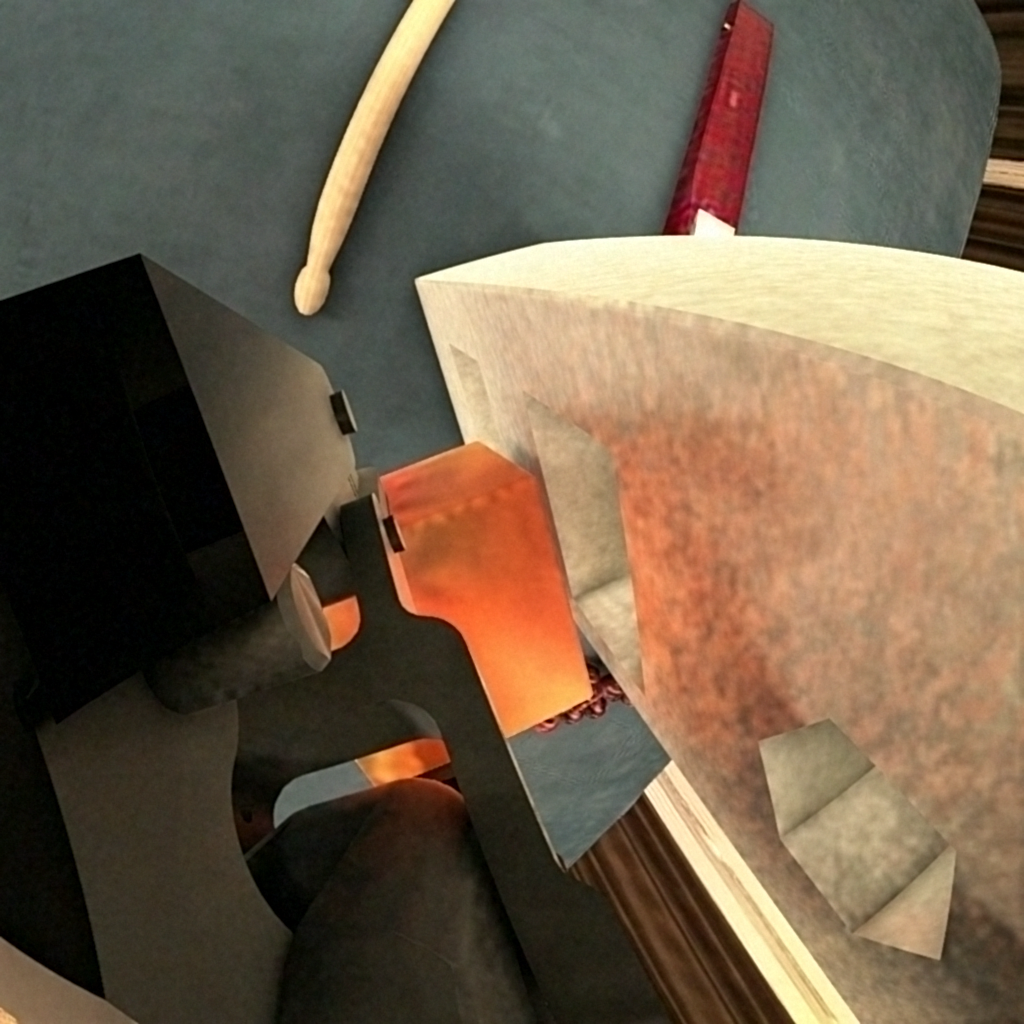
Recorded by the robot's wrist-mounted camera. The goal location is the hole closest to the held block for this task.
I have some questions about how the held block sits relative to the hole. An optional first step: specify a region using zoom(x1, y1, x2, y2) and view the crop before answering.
zoom(300, 260, 800, 760)
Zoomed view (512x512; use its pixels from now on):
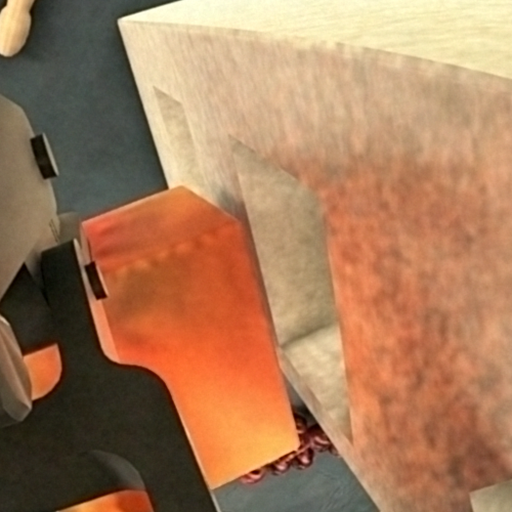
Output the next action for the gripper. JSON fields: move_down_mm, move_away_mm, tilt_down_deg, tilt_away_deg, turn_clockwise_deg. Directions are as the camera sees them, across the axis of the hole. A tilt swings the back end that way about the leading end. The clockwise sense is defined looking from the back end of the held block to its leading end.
{"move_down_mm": 0.1, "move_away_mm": -15.0, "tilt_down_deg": -2, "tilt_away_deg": 5, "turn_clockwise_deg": 7}
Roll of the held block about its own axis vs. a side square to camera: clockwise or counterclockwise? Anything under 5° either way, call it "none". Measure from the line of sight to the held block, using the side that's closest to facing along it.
clockwise
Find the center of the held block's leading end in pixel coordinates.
(243, 313)
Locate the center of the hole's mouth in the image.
(293, 293)
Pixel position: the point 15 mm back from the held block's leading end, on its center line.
(184, 340)
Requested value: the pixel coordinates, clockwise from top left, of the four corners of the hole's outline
(226, 132), (318, 194), (354, 448), (279, 346)
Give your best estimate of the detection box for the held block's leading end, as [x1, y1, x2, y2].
[183, 182, 304, 446]
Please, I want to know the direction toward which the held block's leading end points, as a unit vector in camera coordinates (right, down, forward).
[0.90, -0.38, 0.24]
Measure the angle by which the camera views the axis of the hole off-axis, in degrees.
75°
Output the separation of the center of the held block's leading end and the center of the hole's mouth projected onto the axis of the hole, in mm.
8.8 mm
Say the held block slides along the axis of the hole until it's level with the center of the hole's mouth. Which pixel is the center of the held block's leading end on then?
(277, 299)
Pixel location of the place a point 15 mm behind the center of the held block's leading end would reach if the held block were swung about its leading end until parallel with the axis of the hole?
(183, 338)
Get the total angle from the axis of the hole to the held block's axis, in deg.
5°
